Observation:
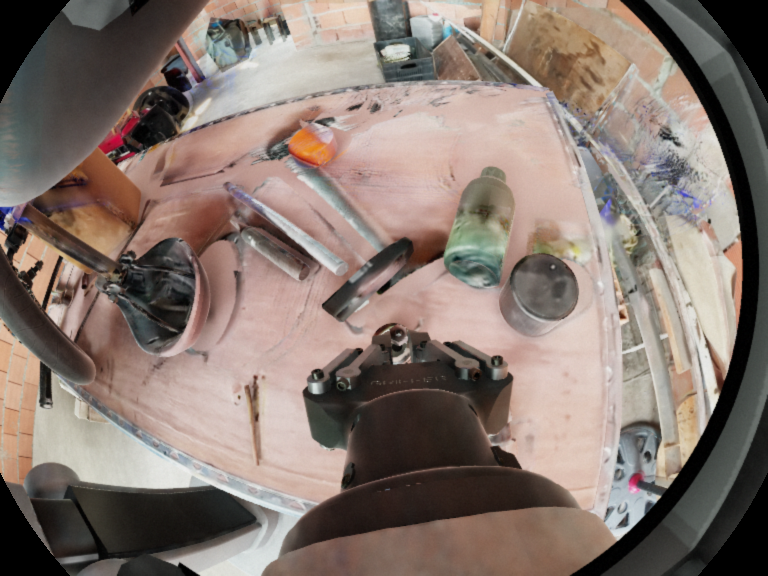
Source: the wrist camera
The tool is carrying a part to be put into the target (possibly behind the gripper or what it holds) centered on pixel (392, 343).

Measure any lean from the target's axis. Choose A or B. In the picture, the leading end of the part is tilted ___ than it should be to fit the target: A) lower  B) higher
A
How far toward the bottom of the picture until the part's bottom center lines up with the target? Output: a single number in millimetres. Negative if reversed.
0.8
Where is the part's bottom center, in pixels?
[398, 337]
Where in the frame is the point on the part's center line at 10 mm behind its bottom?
[398, 332]
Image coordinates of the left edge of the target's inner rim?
[378, 343]
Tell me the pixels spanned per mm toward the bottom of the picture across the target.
1.1
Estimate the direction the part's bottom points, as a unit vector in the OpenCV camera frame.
[0.04, 0.53, 0.85]
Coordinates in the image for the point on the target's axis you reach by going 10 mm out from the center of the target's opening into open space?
[391, 340]
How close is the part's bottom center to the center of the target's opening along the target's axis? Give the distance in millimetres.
Hard to tell when looking along the axis: about 5 to 31 mm. A side view would help.
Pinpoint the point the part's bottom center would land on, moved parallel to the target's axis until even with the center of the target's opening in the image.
[400, 342]
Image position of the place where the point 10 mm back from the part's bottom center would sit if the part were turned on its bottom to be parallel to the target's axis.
[397, 334]
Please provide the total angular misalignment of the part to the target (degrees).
10°
